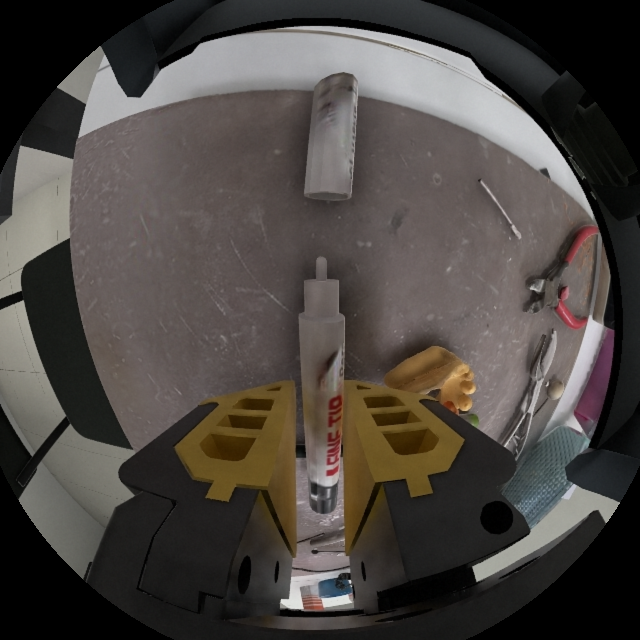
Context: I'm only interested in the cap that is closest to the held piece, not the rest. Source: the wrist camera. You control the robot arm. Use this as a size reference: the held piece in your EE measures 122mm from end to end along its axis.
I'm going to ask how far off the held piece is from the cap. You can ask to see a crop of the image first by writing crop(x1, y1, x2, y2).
crop(190, 120, 470, 400)
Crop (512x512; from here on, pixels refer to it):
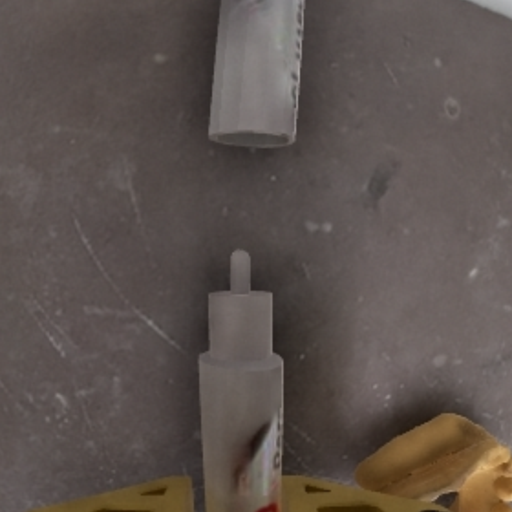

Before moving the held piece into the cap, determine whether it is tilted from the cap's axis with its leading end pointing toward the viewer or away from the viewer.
away

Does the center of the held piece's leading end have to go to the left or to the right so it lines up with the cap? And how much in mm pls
right, 0.4 mm

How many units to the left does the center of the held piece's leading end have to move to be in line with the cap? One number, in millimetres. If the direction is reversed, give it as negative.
-0.4

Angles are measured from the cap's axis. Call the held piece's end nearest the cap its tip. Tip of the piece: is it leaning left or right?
Left.

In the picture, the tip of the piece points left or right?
left

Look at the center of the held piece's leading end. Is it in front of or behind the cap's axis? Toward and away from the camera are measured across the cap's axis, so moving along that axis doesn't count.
in front

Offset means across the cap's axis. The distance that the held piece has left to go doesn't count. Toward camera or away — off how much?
2.9 mm toward the camera.
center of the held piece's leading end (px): (239, 249)
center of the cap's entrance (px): (251, 138)
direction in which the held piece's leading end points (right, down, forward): [-0.01, -0.97, -0.25]
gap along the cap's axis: 19.8 mm
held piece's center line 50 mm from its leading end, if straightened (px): (219, 497)
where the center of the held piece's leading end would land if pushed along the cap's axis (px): (249, 135)
